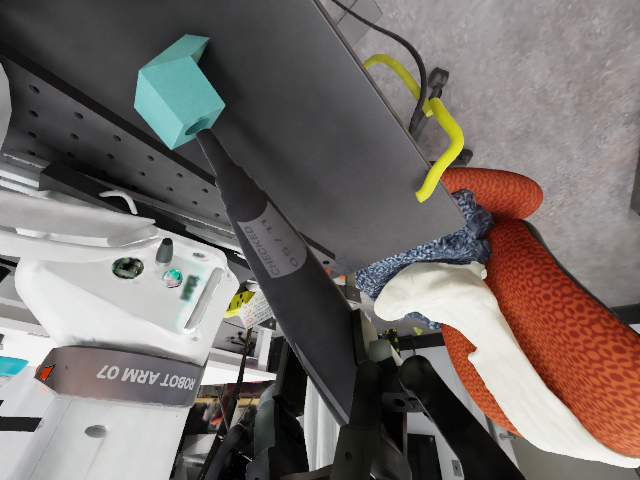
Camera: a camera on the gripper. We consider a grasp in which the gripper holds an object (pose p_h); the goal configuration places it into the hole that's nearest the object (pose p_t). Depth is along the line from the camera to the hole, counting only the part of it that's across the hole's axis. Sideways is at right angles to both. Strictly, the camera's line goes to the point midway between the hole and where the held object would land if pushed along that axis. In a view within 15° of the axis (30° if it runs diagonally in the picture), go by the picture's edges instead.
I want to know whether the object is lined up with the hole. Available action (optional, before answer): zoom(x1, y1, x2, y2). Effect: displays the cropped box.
zoom(160, 100, 260, 200)
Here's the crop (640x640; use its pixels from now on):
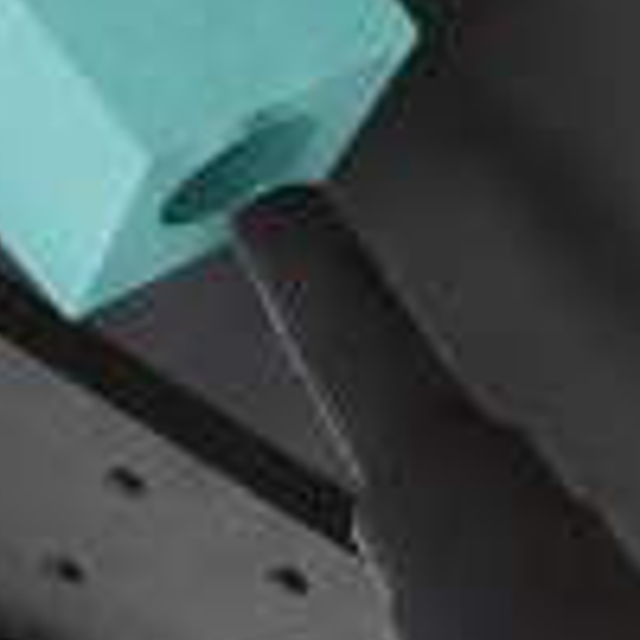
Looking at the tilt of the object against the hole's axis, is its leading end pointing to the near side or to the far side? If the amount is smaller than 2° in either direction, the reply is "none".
far side
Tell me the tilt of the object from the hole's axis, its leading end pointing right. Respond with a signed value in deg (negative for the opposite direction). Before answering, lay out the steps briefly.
Leading end at [282, 216]
30 mm back along its center line: [451, 493]
If it were straight, that would be at [493, 486]
The difference has a component of 36.7 px left
At about 10.21 px/mm, that's 36.7 / 10.21 = 3.6 mm
Its rear end leans asin(3.6 / 30) = 7° that way, so its leading end points right
=> 7
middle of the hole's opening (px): [240, 170]
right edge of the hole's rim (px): [319, 117]
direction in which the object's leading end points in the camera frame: [-0.51, -0.86, -0.06]
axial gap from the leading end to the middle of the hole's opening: 4.8 mm
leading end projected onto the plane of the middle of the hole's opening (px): [245, 169]
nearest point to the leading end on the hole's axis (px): [277, 217]
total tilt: 18°
